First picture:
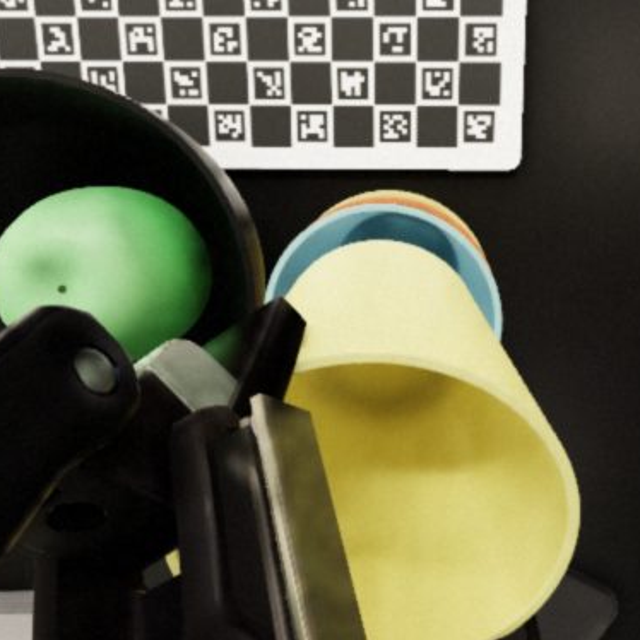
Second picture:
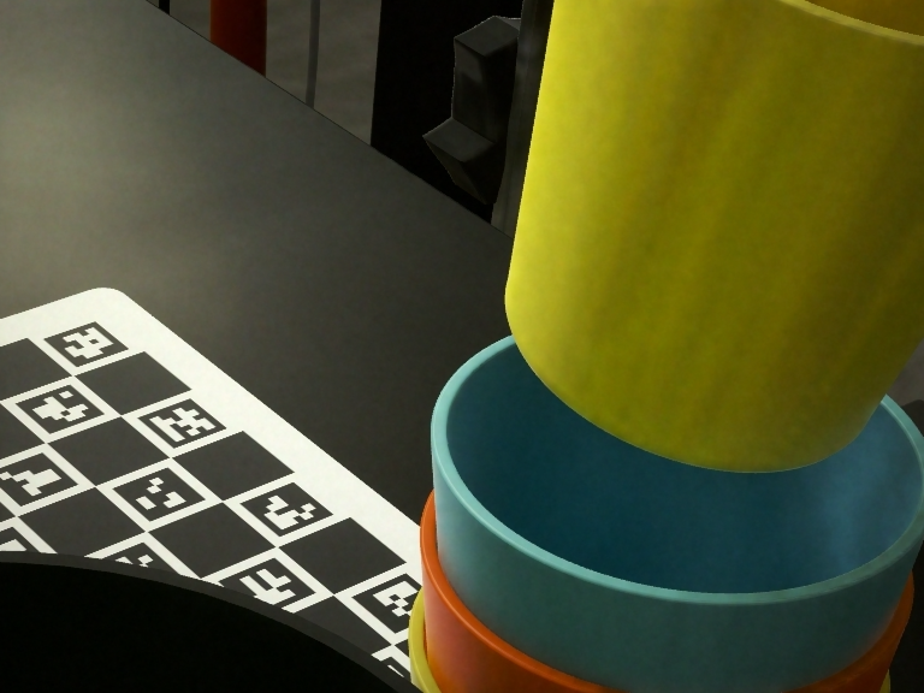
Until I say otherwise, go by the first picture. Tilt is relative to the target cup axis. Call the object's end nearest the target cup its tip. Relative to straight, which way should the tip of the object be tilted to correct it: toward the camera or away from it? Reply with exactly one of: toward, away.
away
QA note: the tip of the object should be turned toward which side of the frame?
Right
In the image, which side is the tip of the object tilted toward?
Left
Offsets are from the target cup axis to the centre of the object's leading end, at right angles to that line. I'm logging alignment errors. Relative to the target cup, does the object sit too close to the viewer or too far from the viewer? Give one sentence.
It sits too close to the viewer.
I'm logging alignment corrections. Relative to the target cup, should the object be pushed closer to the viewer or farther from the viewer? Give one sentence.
It should be pushed farther from the viewer.
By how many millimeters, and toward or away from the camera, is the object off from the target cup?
3 mm toward the camera.
